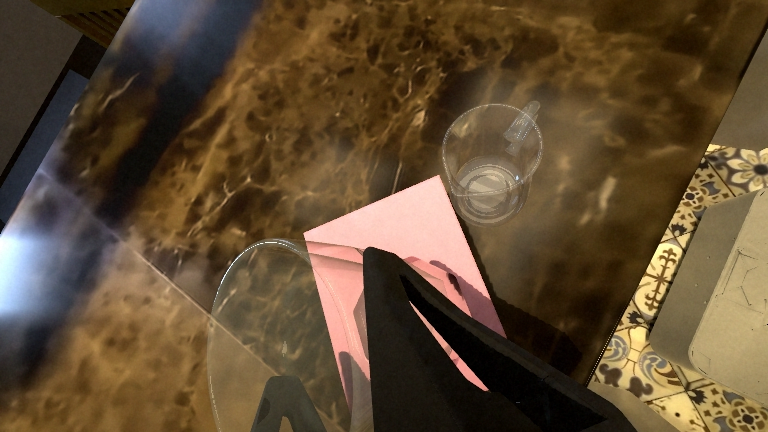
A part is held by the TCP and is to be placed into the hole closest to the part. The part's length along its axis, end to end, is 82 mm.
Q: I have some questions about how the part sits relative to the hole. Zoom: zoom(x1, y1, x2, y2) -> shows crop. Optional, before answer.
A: zoom(210, 122, 520, 432)
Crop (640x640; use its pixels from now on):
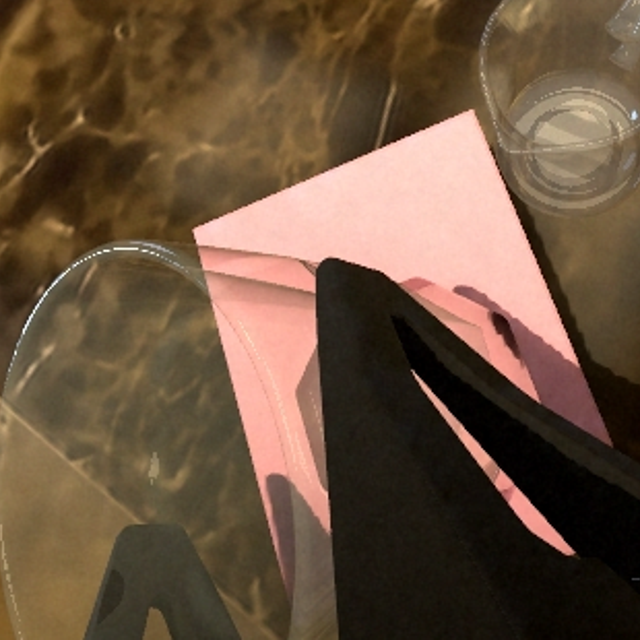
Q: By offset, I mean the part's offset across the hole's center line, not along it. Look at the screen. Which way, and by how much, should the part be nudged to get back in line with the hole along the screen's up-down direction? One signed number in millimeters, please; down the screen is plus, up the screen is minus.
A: +2 mm
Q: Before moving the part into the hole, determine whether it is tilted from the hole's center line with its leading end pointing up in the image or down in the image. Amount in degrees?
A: Up, 3.4°
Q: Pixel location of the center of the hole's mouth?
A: [412, 404]
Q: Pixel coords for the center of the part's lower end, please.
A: [402, 408]
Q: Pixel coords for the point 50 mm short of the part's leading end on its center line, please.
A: [260, 451]
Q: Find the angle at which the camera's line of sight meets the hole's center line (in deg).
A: 14.2°
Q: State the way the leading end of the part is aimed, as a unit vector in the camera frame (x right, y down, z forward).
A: [0.60, 0.10, 0.79]
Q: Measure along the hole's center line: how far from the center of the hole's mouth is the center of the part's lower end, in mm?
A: Unclear when looking along the axis: about 16 to 37 mm. A look from the side would settle it.
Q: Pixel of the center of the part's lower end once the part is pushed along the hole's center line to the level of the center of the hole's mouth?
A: [424, 397]
